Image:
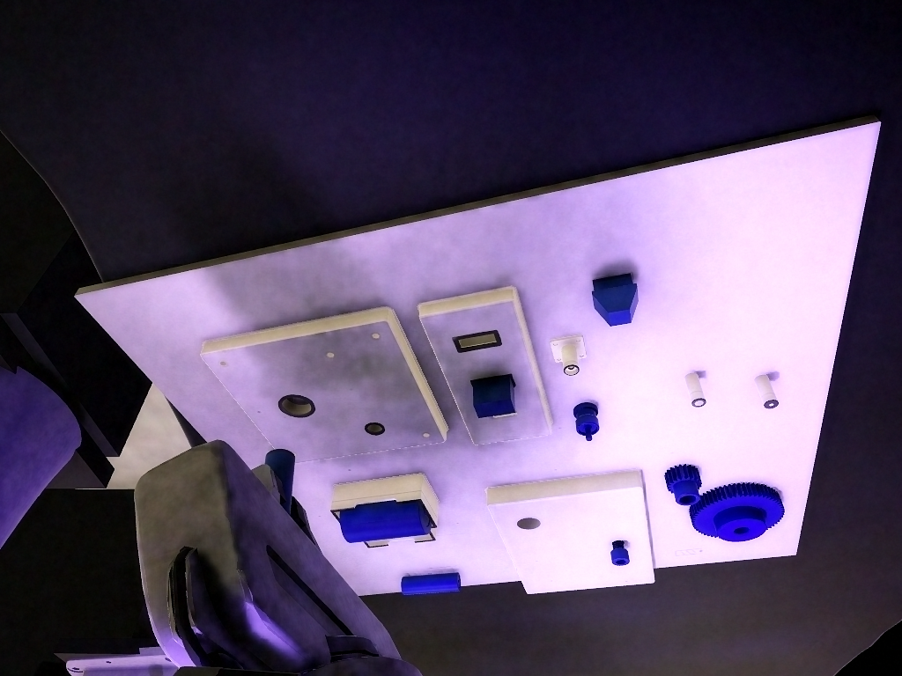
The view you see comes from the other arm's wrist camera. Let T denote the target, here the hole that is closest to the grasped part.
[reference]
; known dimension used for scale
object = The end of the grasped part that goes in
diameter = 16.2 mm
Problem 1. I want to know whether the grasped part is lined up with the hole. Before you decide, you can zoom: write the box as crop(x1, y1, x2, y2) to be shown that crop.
crop(220, 350, 350, 480)
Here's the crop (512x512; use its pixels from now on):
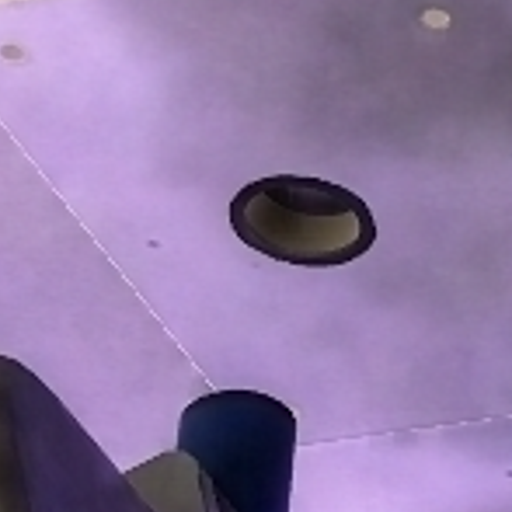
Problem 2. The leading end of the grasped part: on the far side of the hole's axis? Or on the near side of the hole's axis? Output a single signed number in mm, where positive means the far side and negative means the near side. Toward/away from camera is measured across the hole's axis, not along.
2.1
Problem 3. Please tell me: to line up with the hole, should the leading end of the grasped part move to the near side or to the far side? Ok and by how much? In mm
Near side, 2.1 mm
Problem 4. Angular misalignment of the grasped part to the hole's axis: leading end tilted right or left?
Left
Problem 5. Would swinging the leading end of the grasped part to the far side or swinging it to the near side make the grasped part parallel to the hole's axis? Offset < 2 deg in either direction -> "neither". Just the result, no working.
Near side
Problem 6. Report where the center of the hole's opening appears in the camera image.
(302, 222)
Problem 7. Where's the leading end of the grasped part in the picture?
(238, 422)
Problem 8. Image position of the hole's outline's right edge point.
(359, 234)
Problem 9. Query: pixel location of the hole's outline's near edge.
(310, 188)
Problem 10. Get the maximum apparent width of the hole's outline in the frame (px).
116 px
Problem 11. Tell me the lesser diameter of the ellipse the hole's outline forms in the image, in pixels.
68 px
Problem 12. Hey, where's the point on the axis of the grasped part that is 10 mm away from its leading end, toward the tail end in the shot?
(231, 481)
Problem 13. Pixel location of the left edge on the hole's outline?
(244, 210)
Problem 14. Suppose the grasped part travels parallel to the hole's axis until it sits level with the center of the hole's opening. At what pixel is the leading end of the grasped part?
(286, 227)
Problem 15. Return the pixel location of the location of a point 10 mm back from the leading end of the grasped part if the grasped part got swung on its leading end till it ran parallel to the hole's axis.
(223, 483)
